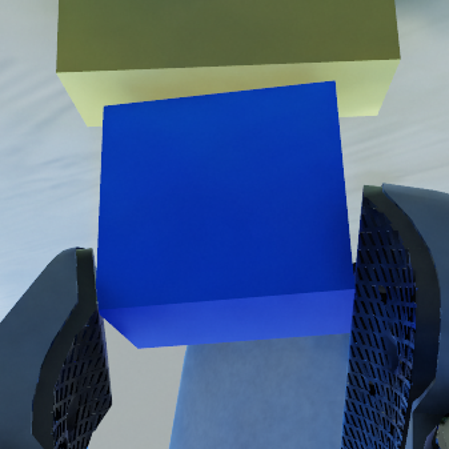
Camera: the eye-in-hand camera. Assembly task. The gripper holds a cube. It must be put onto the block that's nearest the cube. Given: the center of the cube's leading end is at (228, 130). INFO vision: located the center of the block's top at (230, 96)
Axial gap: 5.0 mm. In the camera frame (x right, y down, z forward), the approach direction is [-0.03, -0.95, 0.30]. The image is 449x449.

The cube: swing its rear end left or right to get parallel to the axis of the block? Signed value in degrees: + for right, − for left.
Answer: 0
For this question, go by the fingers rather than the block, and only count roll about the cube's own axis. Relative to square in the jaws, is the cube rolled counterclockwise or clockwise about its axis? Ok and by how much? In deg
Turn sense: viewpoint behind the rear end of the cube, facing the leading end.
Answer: 9 deg counterclockwise
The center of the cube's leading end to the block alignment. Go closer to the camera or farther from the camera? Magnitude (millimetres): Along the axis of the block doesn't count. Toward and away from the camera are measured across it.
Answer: 2.6 mm closer
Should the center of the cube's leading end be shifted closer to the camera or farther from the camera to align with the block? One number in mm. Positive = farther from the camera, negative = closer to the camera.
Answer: -2.6
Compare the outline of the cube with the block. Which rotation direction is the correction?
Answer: Clockwise
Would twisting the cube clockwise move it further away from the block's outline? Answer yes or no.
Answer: No
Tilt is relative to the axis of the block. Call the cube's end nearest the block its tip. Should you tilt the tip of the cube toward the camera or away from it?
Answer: toward
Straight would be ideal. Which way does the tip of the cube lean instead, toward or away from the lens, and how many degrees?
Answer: Away from the lens, 7°
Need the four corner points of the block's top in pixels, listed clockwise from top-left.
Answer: (54, 72), (401, 58), (377, 115), (86, 127)
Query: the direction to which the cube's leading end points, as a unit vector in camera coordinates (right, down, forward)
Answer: [-0.03, -0.91, 0.42]
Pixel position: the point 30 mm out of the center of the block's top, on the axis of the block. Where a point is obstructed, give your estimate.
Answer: (236, 277)
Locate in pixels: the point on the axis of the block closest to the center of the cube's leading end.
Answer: (231, 124)
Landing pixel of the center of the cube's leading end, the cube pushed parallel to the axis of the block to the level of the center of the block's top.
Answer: (227, 101)
